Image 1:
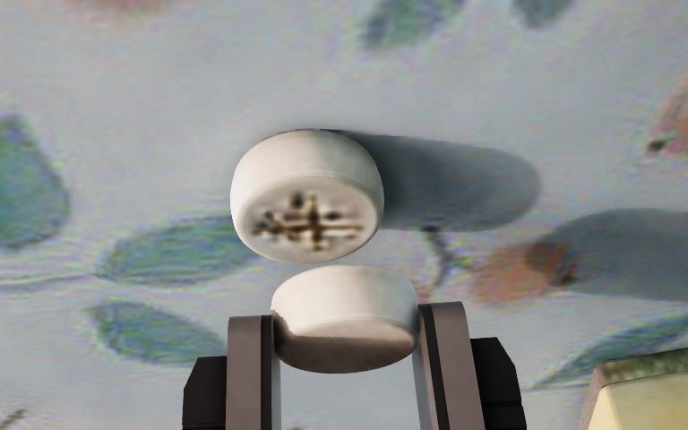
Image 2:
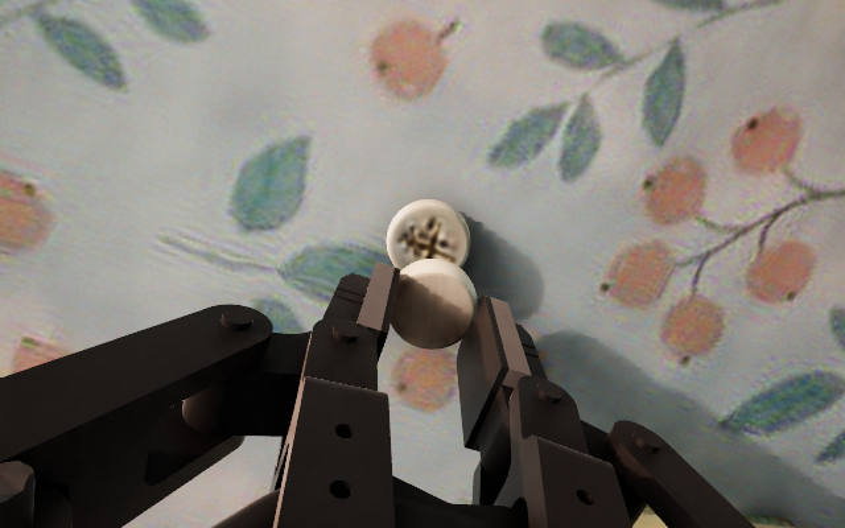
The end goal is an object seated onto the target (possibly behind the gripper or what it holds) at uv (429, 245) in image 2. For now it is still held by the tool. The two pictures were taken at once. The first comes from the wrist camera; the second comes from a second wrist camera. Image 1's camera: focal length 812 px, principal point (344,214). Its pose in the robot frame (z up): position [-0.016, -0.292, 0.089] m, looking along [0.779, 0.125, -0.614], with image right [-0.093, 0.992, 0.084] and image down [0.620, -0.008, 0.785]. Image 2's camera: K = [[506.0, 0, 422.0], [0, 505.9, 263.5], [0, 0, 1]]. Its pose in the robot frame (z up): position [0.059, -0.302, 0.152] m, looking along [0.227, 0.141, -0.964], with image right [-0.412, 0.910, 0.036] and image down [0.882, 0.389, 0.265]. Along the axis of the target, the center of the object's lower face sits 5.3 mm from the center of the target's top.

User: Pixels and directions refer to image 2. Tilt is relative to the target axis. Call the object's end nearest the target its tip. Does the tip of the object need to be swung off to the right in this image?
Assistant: No.

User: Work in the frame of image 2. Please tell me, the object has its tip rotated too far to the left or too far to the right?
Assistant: Too far to the right.

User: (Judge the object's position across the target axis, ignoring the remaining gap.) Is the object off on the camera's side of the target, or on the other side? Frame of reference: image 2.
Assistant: the other side

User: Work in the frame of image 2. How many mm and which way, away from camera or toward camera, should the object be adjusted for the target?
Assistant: 13.5 mm toward the camera.

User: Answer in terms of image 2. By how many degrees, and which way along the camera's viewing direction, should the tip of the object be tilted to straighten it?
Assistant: 6.0° away from the camera

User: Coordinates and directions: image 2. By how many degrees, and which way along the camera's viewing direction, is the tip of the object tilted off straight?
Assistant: 6.0° toward the camera
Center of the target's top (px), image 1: (309,224)
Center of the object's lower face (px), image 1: (343,293)
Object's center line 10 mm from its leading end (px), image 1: (347,349)
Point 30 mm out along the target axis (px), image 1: (321,398)
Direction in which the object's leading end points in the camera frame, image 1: [-0.07, -0.86, 0.51]
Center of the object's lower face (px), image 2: (432,296)
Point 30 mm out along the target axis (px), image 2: (435,275)
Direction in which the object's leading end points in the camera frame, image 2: [0.01, -0.37, 0.93]
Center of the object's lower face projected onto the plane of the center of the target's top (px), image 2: (431,290)
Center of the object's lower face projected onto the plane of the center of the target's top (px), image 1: (340,267)

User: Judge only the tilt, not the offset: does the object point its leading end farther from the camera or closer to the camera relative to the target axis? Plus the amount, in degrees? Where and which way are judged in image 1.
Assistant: Closer, 7.1°

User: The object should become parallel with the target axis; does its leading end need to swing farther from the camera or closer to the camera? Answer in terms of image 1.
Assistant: Farther
